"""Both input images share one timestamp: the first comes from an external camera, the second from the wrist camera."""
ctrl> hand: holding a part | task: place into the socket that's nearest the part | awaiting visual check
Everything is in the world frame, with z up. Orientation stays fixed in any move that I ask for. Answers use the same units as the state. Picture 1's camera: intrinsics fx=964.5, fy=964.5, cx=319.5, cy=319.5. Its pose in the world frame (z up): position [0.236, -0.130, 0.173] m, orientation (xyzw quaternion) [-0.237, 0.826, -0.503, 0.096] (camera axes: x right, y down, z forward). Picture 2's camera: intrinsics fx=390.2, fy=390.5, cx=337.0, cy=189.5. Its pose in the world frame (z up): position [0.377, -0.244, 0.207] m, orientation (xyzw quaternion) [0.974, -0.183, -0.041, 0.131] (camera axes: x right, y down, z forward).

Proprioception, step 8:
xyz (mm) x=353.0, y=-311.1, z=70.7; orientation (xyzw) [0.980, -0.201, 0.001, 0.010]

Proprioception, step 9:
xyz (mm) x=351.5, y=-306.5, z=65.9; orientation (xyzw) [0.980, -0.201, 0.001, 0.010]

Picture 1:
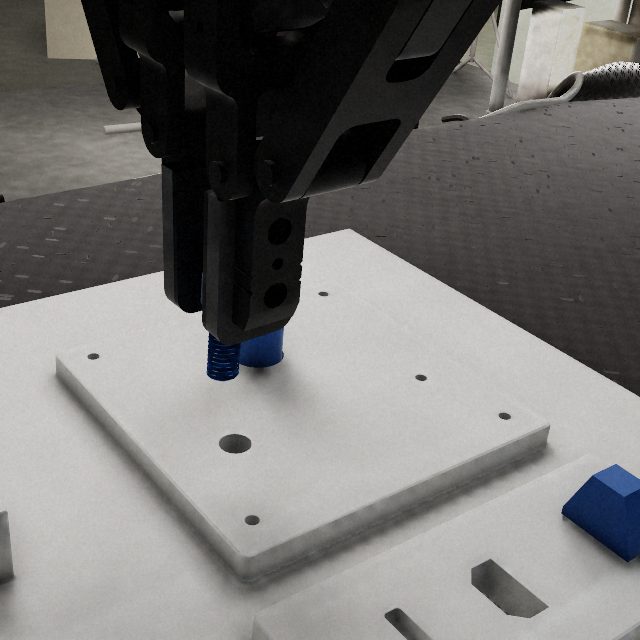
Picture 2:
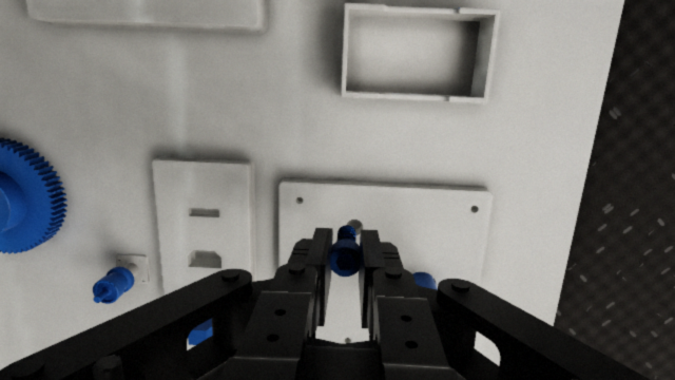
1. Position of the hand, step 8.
x=353.0, y=-311.1, z=70.7
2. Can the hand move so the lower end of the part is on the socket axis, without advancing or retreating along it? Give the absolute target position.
x=352.2, y=-315.1, z=65.9
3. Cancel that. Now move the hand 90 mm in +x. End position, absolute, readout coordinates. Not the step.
x=441.5, y=-306.5, z=65.9
